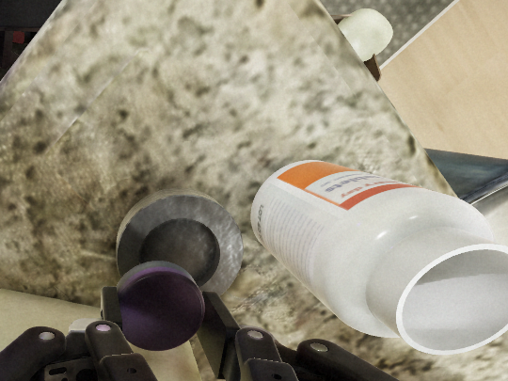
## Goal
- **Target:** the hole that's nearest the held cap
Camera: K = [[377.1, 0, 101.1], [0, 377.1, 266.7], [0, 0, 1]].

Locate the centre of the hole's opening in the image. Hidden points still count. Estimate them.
[179, 257]
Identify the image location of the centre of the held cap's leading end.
[155, 299]
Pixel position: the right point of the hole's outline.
[219, 245]
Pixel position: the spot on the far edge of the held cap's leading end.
[166, 334]
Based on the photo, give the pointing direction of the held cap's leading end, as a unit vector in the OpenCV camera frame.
[-0.03, -0.38, 0.93]
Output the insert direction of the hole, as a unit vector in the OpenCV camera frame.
[0.04, -0.39, 0.92]
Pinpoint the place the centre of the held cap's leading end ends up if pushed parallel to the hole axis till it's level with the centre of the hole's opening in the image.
[150, 277]
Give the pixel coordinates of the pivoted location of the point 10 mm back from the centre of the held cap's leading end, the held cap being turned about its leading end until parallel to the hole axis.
[157, 310]
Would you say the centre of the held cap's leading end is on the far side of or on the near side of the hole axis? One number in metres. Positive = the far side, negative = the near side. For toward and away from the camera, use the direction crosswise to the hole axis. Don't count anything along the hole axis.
0.0065
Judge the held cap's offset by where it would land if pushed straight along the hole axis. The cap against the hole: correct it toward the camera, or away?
toward the camera
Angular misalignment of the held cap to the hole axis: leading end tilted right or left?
left
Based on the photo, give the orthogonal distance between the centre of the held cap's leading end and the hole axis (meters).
0.0180
